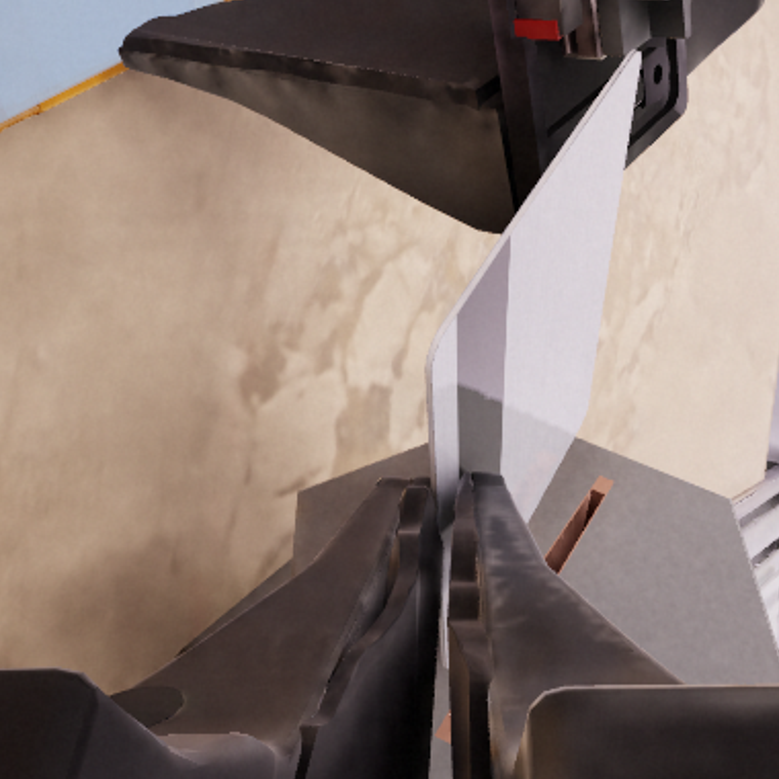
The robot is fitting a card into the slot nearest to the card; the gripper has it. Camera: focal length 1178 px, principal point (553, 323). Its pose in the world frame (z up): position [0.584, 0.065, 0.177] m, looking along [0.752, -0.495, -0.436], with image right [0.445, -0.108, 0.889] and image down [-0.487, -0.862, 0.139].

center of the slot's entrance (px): (534, 592)
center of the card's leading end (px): (519, 533)
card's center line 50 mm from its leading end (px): (532, 362)
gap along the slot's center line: 8 mm
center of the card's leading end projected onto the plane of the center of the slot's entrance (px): (514, 566)

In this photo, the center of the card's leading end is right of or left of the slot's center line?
left

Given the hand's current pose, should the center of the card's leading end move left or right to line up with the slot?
right

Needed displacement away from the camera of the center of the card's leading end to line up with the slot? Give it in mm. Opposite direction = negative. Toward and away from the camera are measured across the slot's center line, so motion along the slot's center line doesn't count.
-5

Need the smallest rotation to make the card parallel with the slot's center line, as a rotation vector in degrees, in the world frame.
[-3, 4, -16]

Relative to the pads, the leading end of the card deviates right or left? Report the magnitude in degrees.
left, 1°

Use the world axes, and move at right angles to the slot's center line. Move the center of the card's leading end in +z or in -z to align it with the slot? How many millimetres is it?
+z, 5 mm

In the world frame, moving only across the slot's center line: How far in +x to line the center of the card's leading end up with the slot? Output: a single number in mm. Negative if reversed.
-3

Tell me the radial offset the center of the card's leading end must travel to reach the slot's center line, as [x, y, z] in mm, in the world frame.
[-3.2, -1.5, 5.4]

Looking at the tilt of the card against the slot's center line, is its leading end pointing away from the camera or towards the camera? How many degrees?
away, 16°

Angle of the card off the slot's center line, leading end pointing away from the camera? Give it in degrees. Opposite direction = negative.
+16

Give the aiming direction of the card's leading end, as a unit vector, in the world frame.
[0.28, -0.91, -0.31]

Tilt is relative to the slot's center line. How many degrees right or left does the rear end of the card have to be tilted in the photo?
2° right.

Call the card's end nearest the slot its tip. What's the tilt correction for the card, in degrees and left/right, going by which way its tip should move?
2° left
